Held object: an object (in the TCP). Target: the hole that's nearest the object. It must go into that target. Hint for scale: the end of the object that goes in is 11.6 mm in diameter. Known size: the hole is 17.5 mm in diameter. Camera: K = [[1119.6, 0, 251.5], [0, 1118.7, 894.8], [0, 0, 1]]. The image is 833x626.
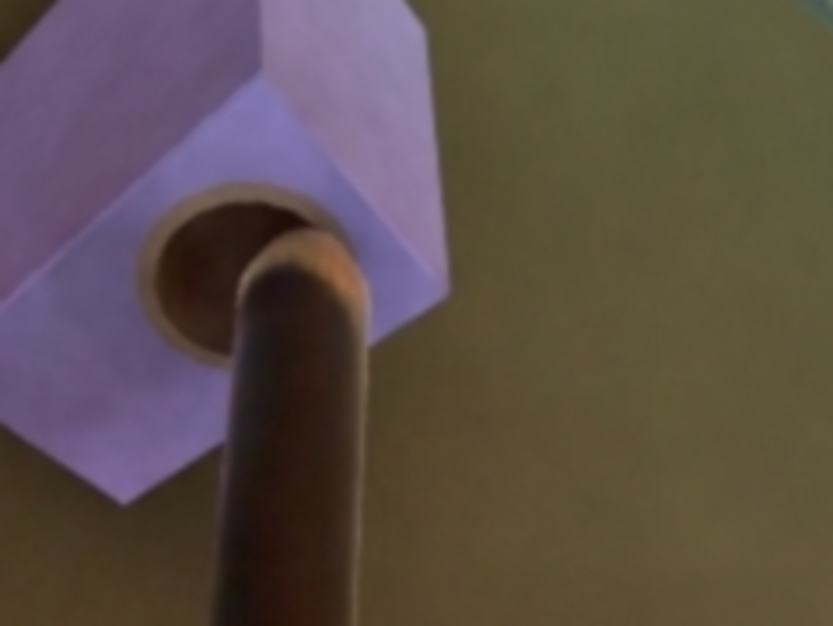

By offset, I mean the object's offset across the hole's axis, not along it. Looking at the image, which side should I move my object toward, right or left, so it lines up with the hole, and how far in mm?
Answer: Left, 5.4 mm
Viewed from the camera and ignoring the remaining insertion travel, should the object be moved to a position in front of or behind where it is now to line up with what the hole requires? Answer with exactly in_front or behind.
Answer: behind
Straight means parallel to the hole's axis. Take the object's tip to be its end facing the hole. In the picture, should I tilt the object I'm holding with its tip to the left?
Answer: Yes
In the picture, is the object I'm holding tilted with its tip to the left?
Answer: No
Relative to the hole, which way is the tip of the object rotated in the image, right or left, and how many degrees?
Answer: Right, 5 degrees
